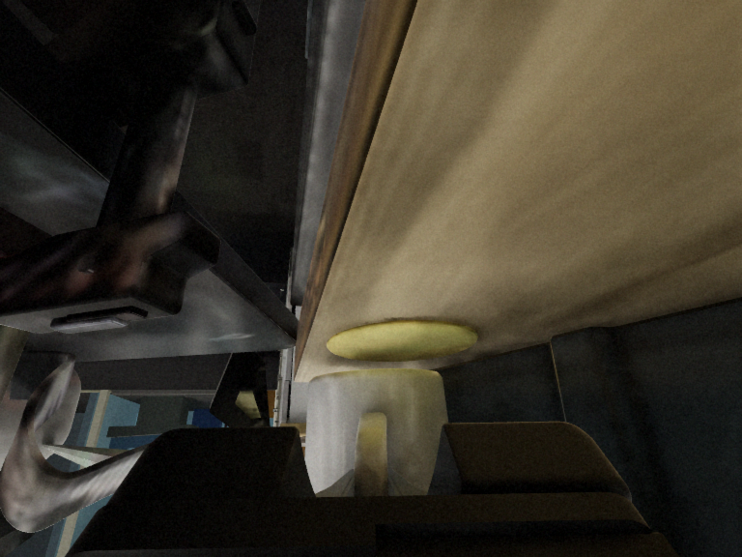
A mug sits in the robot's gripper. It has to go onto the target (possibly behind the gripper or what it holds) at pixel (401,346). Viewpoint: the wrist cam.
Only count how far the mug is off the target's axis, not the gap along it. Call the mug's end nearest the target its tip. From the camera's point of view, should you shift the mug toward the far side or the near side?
The near side

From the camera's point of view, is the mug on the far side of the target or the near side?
The far side

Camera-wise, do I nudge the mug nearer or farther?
nearer

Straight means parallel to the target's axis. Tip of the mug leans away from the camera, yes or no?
No

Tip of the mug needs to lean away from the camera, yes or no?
Yes

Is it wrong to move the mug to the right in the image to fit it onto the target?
No

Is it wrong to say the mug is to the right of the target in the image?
Yes

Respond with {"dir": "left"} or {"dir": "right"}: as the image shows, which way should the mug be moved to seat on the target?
{"dir": "right"}
